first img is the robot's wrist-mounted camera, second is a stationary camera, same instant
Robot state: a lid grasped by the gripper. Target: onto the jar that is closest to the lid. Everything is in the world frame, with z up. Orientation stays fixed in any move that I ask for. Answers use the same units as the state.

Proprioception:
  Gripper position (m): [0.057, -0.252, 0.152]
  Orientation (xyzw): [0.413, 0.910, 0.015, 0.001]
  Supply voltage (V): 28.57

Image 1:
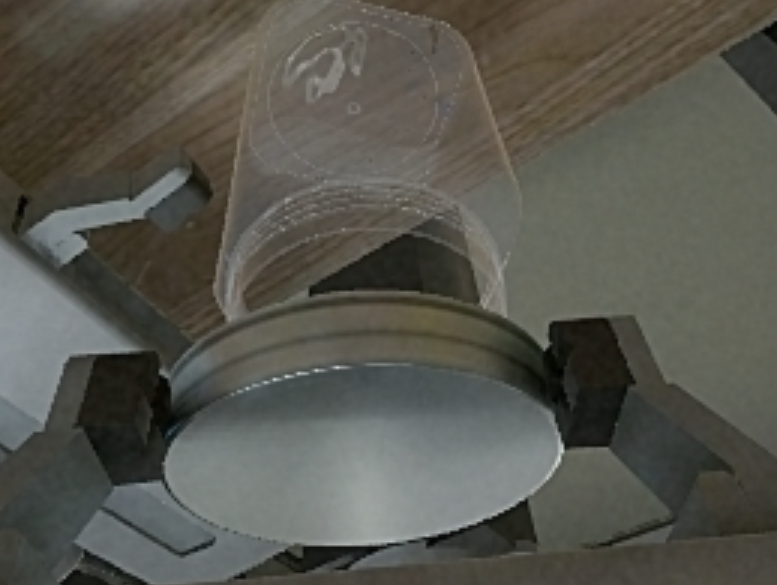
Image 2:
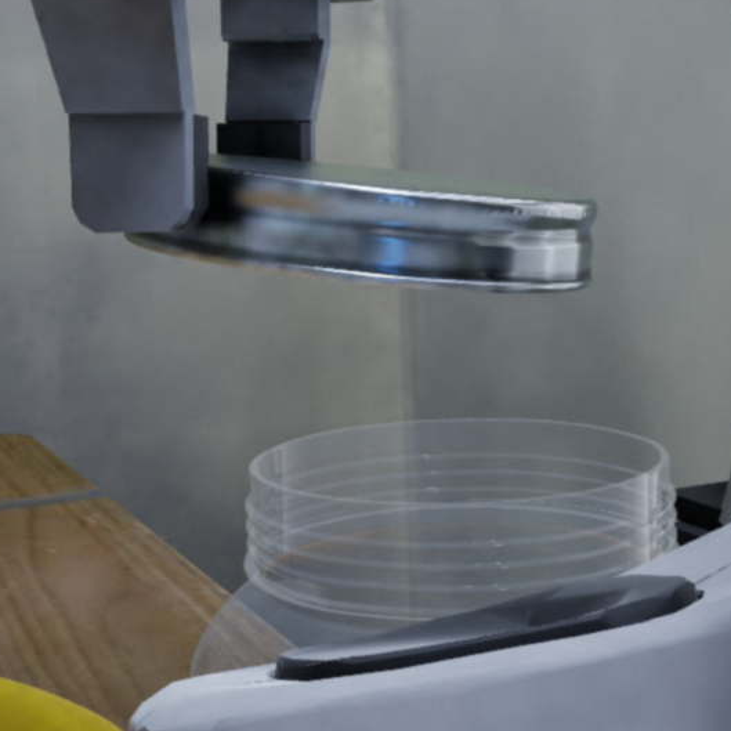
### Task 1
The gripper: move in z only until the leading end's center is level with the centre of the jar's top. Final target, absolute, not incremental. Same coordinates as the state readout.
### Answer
[0.057, -0.252, 0.115]
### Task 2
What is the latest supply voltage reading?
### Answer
28.57 V
